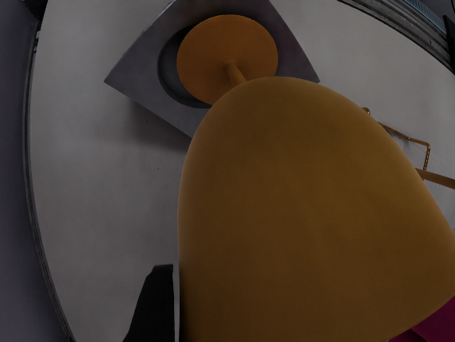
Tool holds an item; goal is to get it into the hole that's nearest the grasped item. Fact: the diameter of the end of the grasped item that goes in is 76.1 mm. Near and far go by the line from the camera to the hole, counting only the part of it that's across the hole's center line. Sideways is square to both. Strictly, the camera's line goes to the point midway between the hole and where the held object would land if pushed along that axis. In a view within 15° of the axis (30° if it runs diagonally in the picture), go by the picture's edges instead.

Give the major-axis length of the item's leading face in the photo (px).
101

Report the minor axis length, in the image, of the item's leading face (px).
90

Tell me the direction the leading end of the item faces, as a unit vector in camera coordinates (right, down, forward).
[-0.10, -0.80, 0.59]

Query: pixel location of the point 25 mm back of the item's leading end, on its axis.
[236, 76]

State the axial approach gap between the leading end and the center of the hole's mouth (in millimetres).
9.9

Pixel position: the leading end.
[228, 63]

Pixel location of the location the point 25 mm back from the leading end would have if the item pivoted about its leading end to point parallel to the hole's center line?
[236, 78]

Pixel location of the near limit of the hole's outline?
[187, 26]

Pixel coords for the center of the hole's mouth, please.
[207, 69]

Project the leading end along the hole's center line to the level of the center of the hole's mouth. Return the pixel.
[226, 58]

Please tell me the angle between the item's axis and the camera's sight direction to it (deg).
24

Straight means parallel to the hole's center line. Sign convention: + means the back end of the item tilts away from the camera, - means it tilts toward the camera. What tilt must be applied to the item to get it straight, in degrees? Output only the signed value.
+2

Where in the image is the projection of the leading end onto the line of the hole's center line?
[209, 74]

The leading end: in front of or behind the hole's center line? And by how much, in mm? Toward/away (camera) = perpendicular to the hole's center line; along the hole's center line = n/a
3.5 mm in front

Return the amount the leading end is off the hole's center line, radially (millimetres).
17.1
